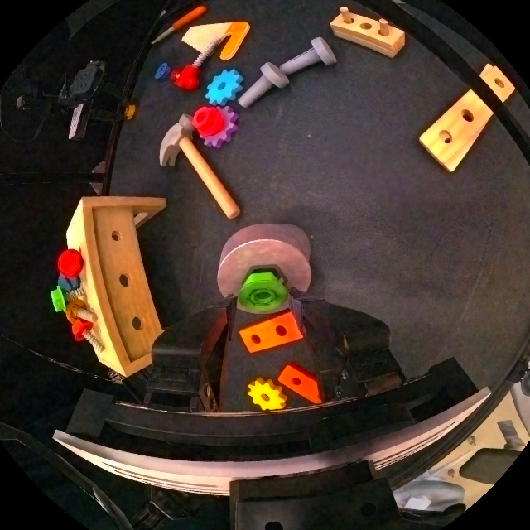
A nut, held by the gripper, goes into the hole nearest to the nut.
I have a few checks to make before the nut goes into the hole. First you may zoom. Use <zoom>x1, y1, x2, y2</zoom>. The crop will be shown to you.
<zoom>210, 230, 310, 330</zoom>
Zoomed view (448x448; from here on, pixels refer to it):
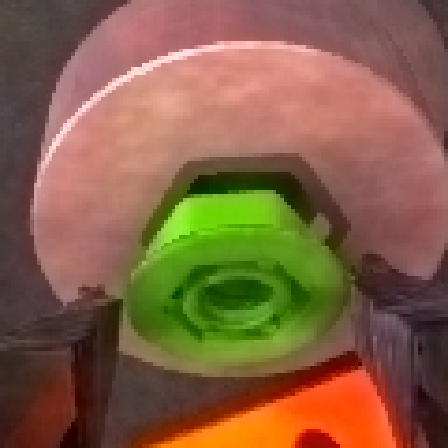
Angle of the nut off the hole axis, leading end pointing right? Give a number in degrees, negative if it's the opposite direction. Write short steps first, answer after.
Leading end at (231, 243)
10 mm back along its center line: (236, 292)
If it were straight, that would be at (235, 284)
The difference has a component of 0.5 px right
At about 6.5 px/mm, that's 0.5 / 6.5 = 0.1 mm
Its back end leans asin(0.1 / 10) = 1° that way, so its leading end points left
Answer: -1
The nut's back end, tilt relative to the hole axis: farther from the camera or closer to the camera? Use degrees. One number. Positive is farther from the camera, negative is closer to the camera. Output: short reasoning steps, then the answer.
Leading end at (231, 243)
10 mm back along its center line: (236, 292)
If it were straight, that would be at (235, 284)
The difference has a component of 8.8 px farther from the camera
At about 4.8 px/mm, that's 8.8 / 4.8 = 1.8 mm
Its back end leans asin(1.8 / 10) = 10° that way, so its leading end points closer to the camera
Answer: 10
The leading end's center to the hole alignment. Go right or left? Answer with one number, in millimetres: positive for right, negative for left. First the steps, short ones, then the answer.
Leading end at (231, 243), hole at (245, 233)
Gap along the axis ≈ 4.4 mm
Pushed straight in, it lands at (230, 226)
Its miss has a component of 14.8 px left
Scale that way ≈ 6.05 px/mm
Offset = 14.8 / 6.05 = 2.4 mm
Answer: 2.4
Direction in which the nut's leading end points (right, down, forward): [-0.08, -0.70, 0.70]
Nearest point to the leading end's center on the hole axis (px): (247, 251)
